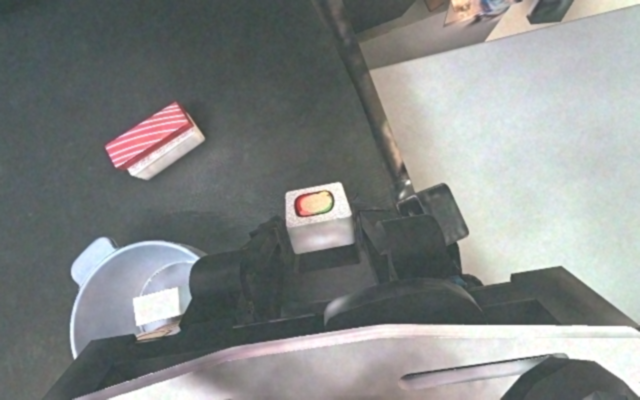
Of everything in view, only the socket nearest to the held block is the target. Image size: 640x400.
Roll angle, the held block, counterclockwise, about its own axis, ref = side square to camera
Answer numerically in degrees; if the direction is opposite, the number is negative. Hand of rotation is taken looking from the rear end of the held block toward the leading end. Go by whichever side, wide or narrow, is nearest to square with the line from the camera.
-2
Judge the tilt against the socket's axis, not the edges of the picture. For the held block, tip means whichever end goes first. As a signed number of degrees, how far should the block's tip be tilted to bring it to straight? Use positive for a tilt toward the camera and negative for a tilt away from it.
+14°
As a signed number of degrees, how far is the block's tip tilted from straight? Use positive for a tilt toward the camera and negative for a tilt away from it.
-14°
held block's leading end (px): [321, 229]
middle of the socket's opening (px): [326, 250]
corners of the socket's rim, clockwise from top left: [296, 240], [353, 230], [362, 263], [292, 274]
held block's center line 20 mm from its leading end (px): [316, 204]
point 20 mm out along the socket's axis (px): [321, 223]
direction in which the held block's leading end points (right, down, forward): [0.16, 0.81, 0.57]
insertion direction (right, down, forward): [0.17, 0.92, 0.35]
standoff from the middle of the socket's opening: 15.6 mm
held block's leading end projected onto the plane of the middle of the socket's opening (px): [325, 249]
